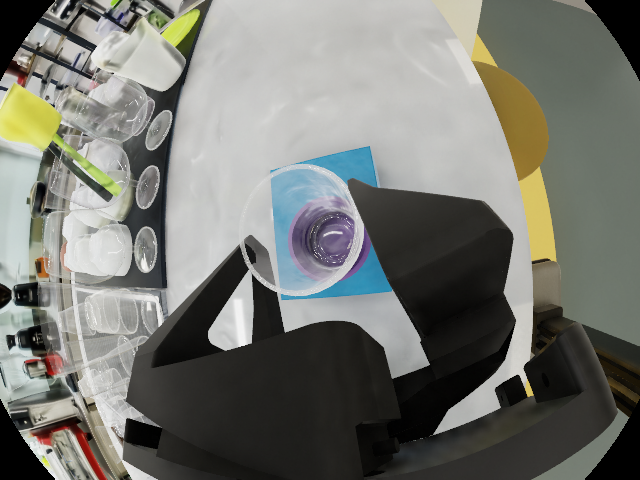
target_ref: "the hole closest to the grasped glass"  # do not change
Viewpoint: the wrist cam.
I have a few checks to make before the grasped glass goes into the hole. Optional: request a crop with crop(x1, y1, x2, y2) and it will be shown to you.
crop(290, 150, 440, 300)
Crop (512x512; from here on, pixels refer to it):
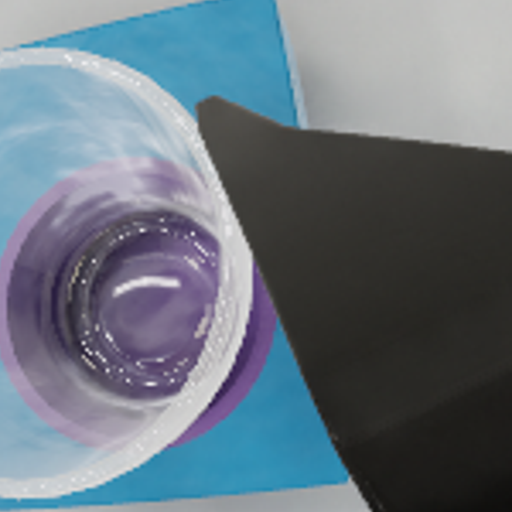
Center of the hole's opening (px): [127, 303]
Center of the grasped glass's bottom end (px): [150, 306]
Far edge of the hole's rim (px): [10, 273]
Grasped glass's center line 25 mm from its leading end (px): [104, 291]
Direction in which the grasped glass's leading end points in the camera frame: [0.33, 0.08, 0.94]
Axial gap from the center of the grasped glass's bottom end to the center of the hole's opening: 3.0 mm
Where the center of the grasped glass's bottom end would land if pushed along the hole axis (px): [154, 307]
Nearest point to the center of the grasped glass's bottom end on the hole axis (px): [122, 302]

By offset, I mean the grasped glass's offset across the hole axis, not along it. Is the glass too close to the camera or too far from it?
Too close

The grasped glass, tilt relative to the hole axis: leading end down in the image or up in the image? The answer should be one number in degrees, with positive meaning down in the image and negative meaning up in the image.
1

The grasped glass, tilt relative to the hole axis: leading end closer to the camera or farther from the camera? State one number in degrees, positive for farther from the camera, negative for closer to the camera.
0
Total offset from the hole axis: 5.2 mm
